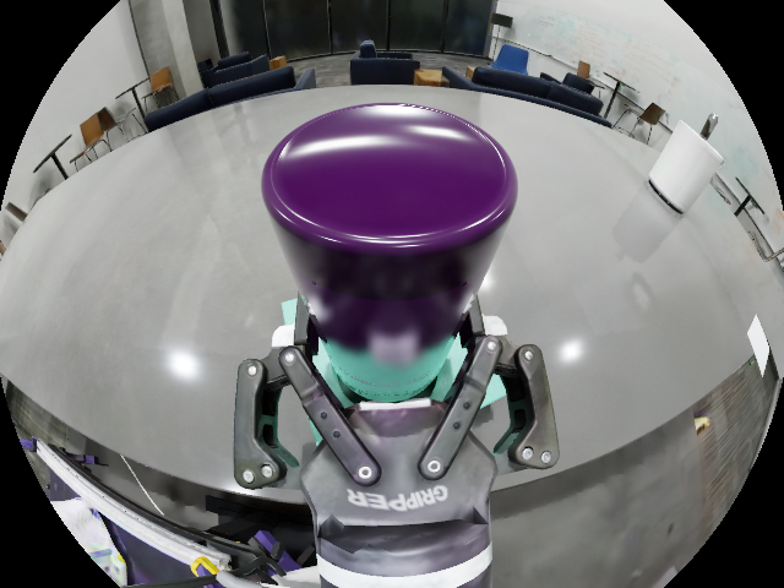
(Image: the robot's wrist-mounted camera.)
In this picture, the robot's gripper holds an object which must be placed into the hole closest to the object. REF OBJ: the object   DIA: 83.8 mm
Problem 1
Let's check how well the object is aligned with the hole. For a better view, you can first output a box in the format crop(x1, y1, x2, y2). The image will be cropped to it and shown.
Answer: crop(250, 40, 680, 470)
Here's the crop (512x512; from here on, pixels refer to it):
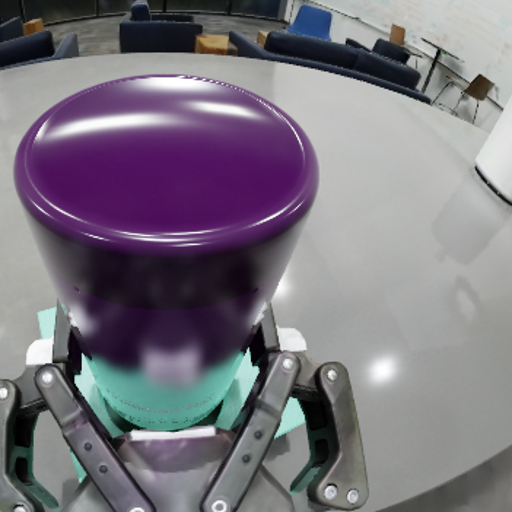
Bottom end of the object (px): [163, 363]
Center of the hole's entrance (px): [164, 378]
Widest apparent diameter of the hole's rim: 134 px
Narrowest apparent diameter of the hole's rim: 125 px
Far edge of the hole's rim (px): [166, 319]
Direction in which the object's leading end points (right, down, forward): [-0.02, 0.48, 0.88]
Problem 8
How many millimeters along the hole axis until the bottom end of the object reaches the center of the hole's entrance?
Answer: Unclear at this size: probably 0 to 8 mm. A closer look would settle it.
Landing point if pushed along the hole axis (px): [163, 366]
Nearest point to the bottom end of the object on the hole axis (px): [164, 375]
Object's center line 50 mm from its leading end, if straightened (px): [164, 326]
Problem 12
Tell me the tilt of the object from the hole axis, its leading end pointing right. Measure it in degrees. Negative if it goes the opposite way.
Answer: +0.2
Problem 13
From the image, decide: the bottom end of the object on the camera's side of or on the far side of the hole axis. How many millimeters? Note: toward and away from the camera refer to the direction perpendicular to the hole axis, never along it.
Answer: Far side, 7.9 mm
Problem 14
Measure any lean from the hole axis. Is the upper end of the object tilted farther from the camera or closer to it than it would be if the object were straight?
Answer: closer
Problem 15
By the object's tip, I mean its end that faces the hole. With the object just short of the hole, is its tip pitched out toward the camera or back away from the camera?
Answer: Back away from the camera
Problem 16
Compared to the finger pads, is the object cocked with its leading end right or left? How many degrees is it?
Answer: Left, 0.1°
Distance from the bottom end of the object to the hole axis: 8.0 mm
